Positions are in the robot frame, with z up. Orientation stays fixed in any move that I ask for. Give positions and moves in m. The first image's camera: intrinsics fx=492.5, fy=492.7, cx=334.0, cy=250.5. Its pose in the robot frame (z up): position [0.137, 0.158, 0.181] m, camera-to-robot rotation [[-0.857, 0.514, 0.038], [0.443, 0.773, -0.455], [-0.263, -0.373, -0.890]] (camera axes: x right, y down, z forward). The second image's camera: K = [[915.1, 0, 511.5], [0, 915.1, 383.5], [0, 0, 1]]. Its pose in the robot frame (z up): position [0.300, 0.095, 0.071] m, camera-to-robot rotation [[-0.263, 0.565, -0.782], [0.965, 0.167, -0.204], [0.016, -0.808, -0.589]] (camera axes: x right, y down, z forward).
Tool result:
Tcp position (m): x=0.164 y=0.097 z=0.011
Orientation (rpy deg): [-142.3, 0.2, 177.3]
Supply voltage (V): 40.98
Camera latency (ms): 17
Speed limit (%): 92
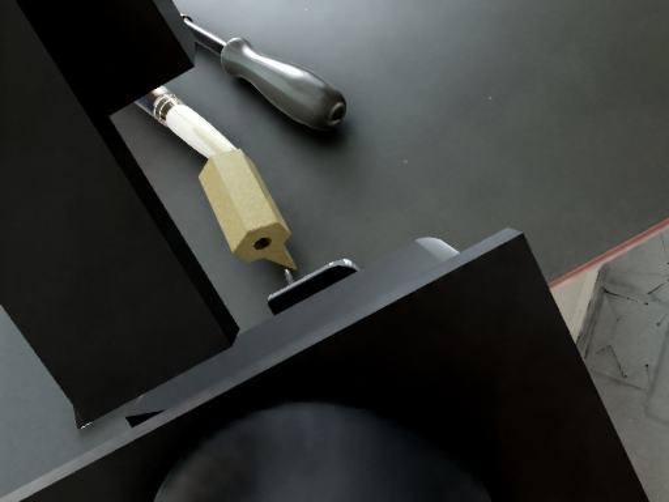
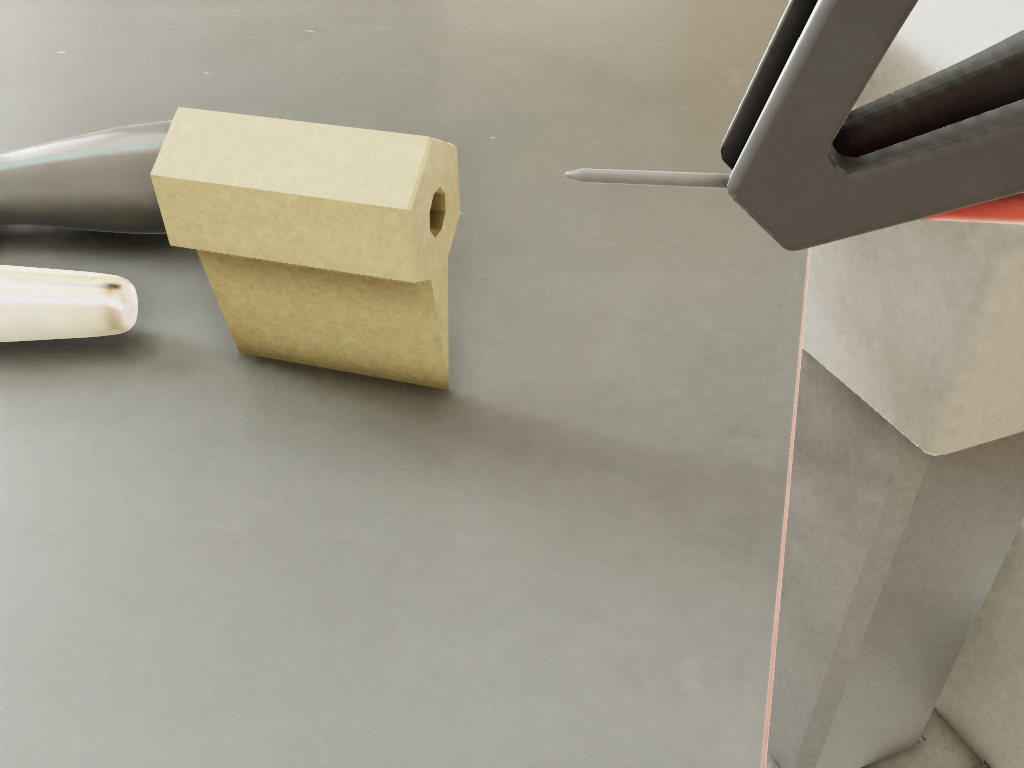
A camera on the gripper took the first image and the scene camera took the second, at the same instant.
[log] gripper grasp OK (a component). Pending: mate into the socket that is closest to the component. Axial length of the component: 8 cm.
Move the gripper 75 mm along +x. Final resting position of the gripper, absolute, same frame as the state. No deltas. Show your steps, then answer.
Now at x=0.164 y=0.097 z=0.011
Move by x=0.075 y=0.000 z=0.000
x: 0.164 + 0.075 = 0.239
y: 0.097 + 0.000 = 0.097
z: 0.011 + 0.000 = 0.011
So: x=0.239 y=0.097 z=0.011
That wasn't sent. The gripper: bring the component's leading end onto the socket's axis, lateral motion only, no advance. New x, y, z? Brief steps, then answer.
Now at x=0.164 y=0.097 z=0.011
Move by x=0.005 y=0.000 z=-0.007
x: 0.164 + 0.005 = 0.169
y: 0.097 + 0.000 = 0.097
z: 0.011 - 0.007 = 0.004
So: x=0.169 y=0.097 z=0.004
